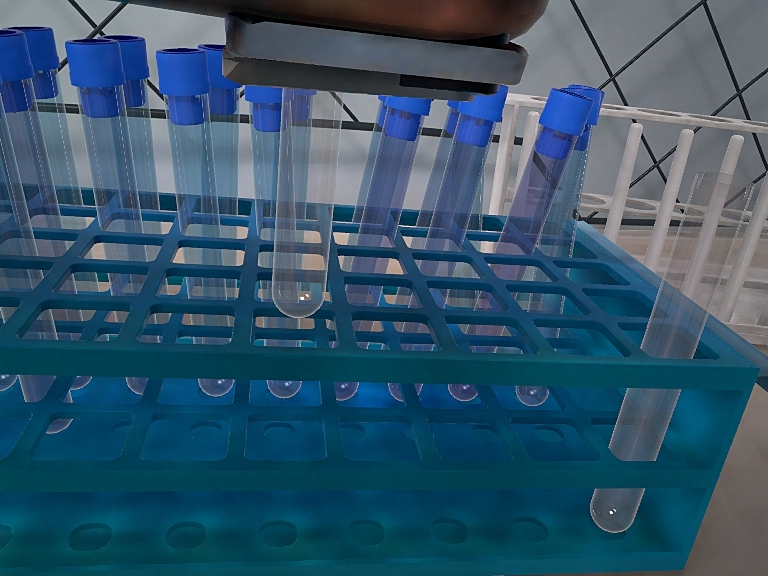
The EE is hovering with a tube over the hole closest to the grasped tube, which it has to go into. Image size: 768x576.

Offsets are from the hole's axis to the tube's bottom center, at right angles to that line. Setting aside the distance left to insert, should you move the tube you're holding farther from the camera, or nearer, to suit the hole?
Nearer
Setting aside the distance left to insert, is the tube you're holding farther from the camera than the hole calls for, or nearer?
Farther
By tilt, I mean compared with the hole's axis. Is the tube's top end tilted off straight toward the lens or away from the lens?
Toward the lens, 3 degrees.
